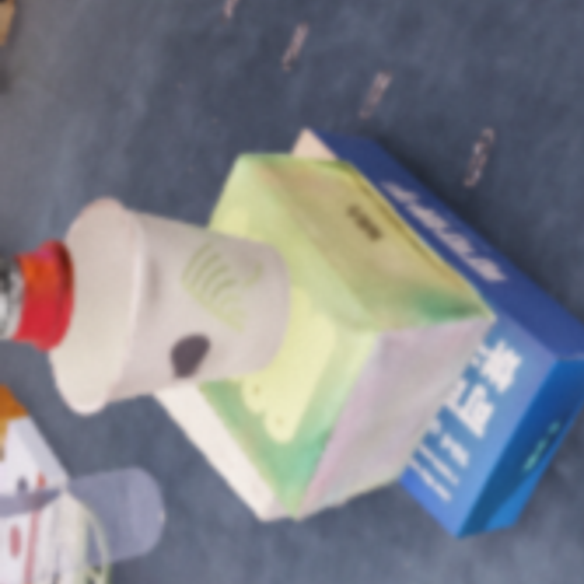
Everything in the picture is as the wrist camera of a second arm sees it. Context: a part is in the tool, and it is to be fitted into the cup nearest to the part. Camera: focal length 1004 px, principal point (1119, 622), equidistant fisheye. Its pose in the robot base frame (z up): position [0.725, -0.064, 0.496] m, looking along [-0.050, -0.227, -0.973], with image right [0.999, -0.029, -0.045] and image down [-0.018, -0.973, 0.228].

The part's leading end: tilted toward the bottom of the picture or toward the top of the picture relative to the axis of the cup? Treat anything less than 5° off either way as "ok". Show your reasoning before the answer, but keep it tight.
Leading end at (56, 294)
10 mm back along its center line: (33, 296)
If it were straight, that would be at (34, 295)
The difference has a component of 1.2 px toward the bottom of the picture
At about 3.05 px/mm, that's 1.2 / 3.05 = 0.4 mm
Its rear end leans asin(0.4 / 10) = 2° that way, so its leading end points toward the top of the picture
Final answer: ok
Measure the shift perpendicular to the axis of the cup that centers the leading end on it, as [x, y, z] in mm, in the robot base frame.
[3.0, -4.8, 0.0]
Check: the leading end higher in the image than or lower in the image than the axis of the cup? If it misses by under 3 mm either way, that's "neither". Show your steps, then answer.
Leading end at (56, 294), cup at (89, 305)
Gap along the axis ≈ 13.5 mm
Pushed straight in, it lands at (85, 294)
Its miss has a component of 11.9 px toward the top of the picture
Scale that way ≈ 2.92 px/mm
Offset = 11.9 / 2.92 = 4.1 mm
Final answer: higher
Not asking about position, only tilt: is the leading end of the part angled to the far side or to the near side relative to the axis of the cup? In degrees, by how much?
2° to the near side
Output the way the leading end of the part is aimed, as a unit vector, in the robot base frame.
[0.04, 0.03, -1.00]
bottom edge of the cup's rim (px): (84, 405)
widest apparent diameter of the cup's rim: 200 px
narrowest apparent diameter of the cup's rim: 82 px
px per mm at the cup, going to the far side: 1.2
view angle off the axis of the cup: 61°
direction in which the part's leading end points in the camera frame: [0.09, -0.26, 0.96]
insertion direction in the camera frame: [0.04, -0.23, 0.97]
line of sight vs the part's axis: 65°
